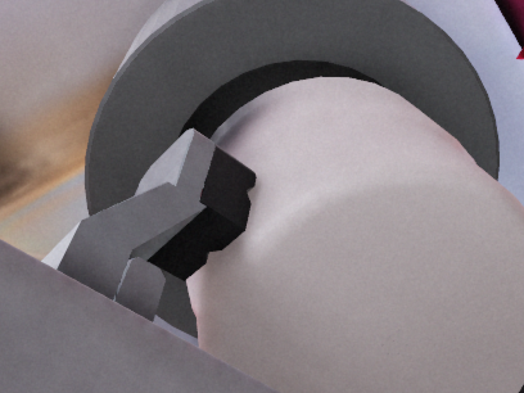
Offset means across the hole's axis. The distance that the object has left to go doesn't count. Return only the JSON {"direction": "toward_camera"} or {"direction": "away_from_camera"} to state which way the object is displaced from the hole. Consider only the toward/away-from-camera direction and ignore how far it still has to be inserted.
{"direction": "toward_camera"}

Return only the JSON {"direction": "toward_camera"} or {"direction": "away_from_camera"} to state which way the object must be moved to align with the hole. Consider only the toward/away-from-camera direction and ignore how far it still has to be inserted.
{"direction": "away_from_camera"}

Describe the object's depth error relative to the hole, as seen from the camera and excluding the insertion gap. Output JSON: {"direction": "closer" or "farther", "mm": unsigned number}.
{"direction": "closer", "mm": 1.3}

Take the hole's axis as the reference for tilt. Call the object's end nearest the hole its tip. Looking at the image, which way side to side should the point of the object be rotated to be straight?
Right

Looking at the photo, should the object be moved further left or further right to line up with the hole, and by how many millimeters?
Further left, 4.4 mm

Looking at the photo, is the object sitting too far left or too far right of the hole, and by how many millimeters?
Too far right, 4.4 mm

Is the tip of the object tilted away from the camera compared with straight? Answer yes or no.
yes
